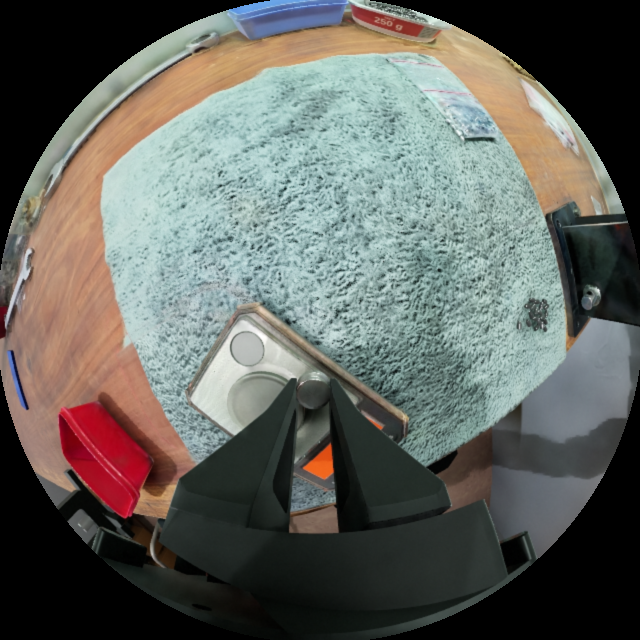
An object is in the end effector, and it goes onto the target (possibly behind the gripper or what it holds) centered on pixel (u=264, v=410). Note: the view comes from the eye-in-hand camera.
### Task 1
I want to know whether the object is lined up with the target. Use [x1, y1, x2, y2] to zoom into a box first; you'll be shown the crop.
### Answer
[200, 240, 470, 510]
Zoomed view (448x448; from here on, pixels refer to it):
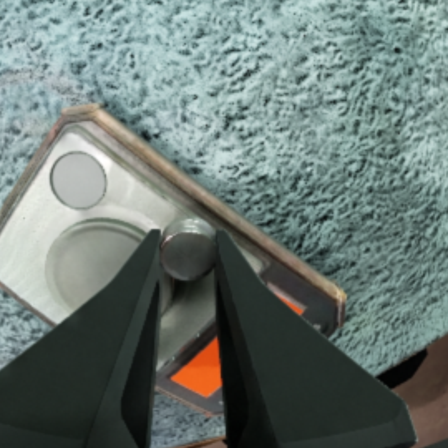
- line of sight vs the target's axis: 33°
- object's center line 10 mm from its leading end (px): (187, 255)
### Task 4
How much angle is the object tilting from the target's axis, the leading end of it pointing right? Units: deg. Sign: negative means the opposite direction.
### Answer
-1
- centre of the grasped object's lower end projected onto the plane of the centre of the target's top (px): (188, 235)
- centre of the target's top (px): (106, 282)
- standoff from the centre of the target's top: 0.36 cm
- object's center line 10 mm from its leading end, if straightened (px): (188, 254)
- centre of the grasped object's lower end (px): (188, 240)
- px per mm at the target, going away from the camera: 2.4
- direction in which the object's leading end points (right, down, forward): [-0.01, -0.17, 0.99]
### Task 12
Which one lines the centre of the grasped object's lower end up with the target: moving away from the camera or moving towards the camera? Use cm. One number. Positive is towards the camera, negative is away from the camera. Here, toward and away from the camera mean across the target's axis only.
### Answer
-2.55
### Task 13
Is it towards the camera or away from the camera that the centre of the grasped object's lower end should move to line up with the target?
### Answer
away
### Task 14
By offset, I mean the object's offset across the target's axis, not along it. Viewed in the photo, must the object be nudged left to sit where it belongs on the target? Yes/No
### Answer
Yes
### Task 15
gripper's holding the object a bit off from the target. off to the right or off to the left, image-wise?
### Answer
to the right
